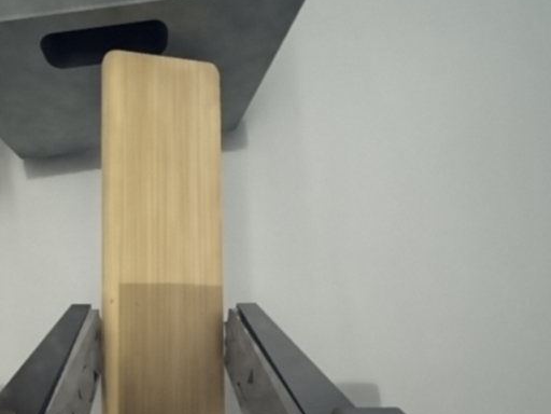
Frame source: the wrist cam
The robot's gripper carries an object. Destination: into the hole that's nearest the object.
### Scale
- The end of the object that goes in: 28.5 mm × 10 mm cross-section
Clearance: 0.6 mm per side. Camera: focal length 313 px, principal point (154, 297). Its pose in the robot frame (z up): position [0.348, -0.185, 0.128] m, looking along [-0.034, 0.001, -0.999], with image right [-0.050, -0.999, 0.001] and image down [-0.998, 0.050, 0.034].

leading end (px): (160, 69)
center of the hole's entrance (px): (105, 46)
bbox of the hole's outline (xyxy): [41, 19, 168, 68]
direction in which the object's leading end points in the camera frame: [-0.01, -1.00, 0.05]
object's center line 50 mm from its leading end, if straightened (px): (187, 272)
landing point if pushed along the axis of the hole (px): (157, 47)
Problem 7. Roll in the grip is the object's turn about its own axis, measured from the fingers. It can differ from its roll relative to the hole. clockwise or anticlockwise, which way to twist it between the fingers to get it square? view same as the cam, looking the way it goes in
anticlockwise
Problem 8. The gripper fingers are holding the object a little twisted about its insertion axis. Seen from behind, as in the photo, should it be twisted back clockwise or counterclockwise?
Counterclockwise
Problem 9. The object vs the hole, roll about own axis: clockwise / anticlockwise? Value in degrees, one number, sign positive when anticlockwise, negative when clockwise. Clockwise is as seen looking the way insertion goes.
-10
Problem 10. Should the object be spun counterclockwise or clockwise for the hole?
Counterclockwise
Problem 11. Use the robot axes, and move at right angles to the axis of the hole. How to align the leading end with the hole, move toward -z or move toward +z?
+z
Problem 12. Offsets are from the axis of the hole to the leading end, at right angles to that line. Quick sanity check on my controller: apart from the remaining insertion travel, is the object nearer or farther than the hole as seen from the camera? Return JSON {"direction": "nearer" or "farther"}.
{"direction": "farther"}
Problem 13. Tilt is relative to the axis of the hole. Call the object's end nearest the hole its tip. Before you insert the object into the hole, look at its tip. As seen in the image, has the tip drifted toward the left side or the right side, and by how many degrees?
The right side, 7 degrees
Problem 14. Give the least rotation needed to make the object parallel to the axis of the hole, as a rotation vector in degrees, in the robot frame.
[0, -5, 7]
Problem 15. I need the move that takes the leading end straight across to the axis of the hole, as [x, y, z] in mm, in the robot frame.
[-1.1, 12.4, 2.6]
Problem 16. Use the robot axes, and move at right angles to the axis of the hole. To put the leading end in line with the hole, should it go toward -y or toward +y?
+y
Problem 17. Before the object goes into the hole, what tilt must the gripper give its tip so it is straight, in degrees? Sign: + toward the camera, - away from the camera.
+5°
